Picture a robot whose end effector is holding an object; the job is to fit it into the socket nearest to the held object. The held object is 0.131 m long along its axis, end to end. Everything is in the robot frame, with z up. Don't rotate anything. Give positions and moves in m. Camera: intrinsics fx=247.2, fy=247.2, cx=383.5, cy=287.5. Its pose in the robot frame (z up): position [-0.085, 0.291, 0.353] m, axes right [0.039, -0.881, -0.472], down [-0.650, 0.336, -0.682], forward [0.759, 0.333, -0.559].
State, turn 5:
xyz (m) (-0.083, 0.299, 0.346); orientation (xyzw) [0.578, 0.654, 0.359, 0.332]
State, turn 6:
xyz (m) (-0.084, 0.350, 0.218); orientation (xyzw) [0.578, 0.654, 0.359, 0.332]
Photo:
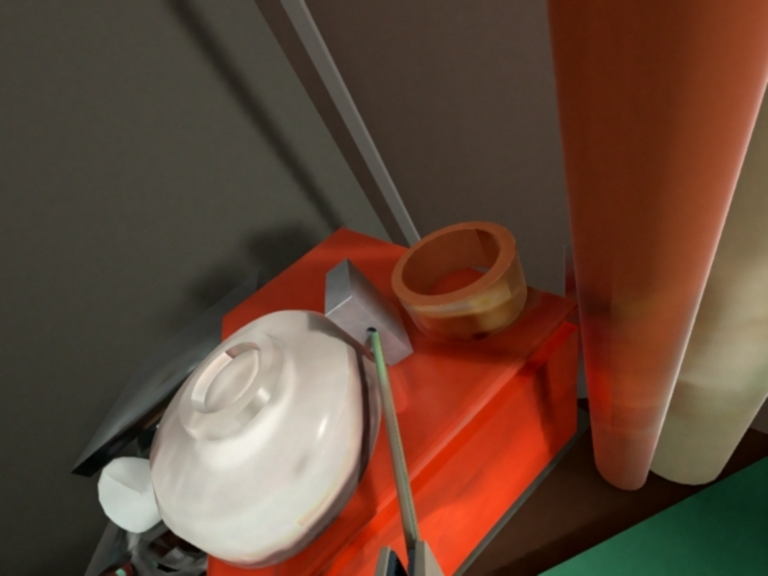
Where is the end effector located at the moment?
(-0.084, 0.350, 0.218)
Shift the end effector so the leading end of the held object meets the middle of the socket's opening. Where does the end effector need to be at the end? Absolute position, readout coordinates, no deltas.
(-0.082, 0.352, 0.221)
